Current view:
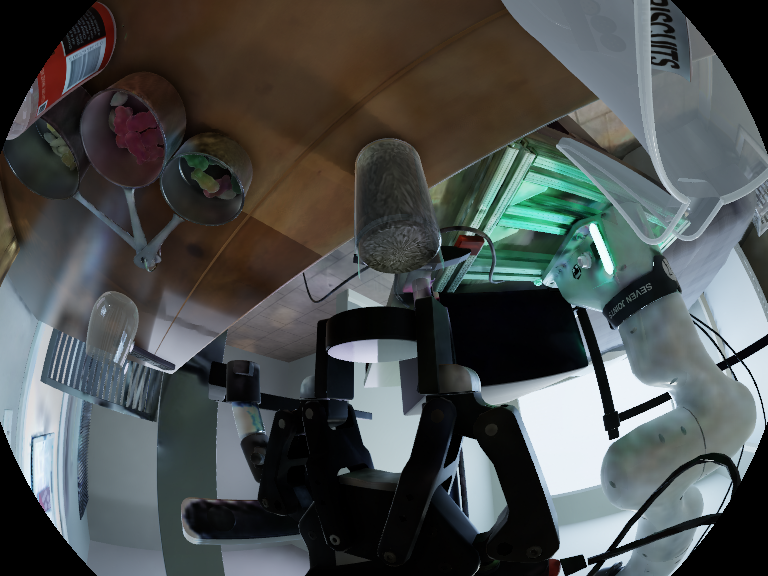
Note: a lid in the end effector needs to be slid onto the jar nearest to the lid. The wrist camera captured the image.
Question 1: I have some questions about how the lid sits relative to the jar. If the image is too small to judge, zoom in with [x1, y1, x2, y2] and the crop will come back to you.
[260, 180, 480, 400]
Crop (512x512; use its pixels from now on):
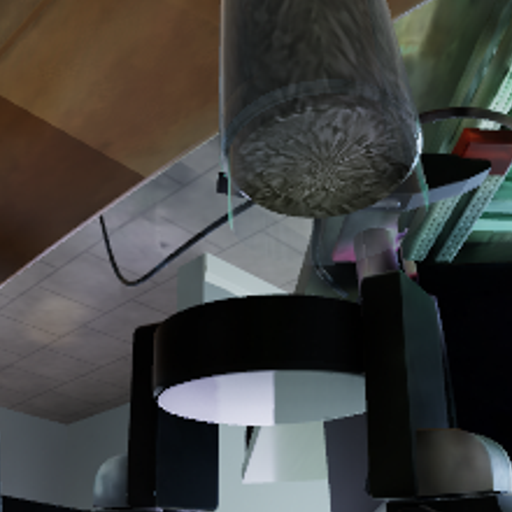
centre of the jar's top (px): (324, 167)
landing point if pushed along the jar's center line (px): (264, 191)
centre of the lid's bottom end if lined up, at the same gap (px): (342, 318)
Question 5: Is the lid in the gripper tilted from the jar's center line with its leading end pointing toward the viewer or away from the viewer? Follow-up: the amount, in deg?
toward, 4.7°
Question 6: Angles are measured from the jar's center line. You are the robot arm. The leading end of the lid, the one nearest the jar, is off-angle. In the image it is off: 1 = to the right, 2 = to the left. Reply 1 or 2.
1
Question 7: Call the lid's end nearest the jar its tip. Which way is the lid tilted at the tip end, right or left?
Right
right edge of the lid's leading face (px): (391, 331)
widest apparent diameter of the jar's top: 180 px
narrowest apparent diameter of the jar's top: 111 px
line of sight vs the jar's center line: 51.7°
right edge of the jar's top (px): (412, 160)
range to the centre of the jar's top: 13.7 cm
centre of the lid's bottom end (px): (273, 339)
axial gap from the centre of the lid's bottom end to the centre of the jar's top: 3.49 cm
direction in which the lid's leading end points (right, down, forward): [-0.04, -0.89, 0.45]
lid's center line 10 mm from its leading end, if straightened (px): (276, 388)
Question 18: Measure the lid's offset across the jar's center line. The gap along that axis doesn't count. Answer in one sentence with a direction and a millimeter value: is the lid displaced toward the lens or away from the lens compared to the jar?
It is displaced 6.4 mm away from the lens.
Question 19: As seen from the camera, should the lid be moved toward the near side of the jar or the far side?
near
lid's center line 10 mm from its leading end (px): (274, 389)
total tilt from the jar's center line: 5.0°
